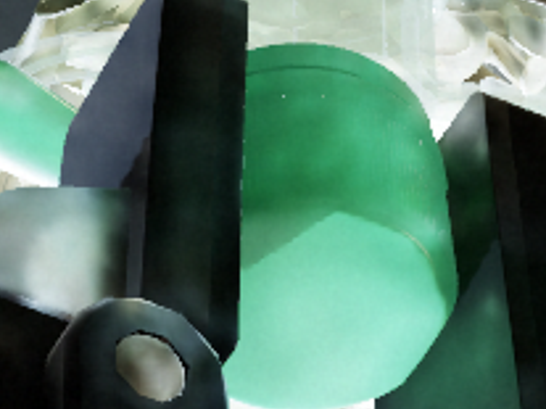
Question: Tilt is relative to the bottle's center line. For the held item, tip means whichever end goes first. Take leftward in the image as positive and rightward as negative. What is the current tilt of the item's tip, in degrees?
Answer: 2°

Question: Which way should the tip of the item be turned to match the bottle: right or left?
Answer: Right

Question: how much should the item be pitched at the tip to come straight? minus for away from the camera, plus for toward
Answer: +14°

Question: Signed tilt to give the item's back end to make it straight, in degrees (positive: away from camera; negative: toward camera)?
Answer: +14°

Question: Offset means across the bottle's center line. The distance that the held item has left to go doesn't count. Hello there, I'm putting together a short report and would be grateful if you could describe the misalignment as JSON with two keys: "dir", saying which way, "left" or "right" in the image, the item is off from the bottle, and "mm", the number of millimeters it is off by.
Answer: {"dir": "left", "mm": 2.7}

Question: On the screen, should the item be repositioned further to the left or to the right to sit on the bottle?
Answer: It should be repositioned further to the right.
